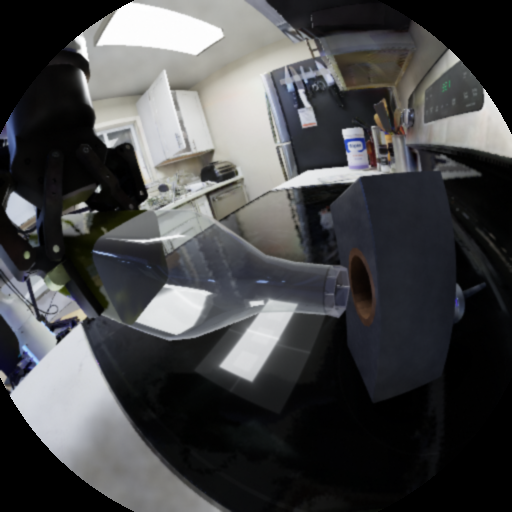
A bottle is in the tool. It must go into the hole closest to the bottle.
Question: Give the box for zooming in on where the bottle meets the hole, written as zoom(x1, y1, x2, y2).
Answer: zoom(150, 170, 410, 430)
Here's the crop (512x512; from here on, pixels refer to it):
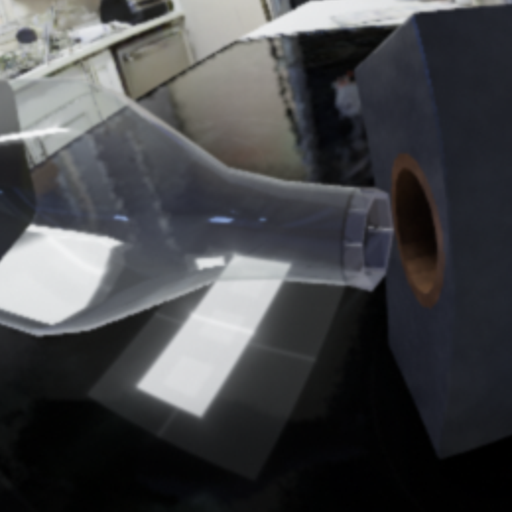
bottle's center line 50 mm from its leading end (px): (174, 219)
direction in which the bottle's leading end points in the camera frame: [0.99, 0.09, -0.14]
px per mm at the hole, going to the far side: 1.2

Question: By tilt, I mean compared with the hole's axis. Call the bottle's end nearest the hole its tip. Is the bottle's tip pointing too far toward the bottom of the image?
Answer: Yes

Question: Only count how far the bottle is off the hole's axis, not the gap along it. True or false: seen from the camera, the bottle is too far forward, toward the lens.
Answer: False
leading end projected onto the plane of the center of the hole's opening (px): (410, 231)

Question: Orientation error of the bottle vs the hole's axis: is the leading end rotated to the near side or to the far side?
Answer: far side
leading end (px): (375, 238)
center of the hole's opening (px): (414, 230)
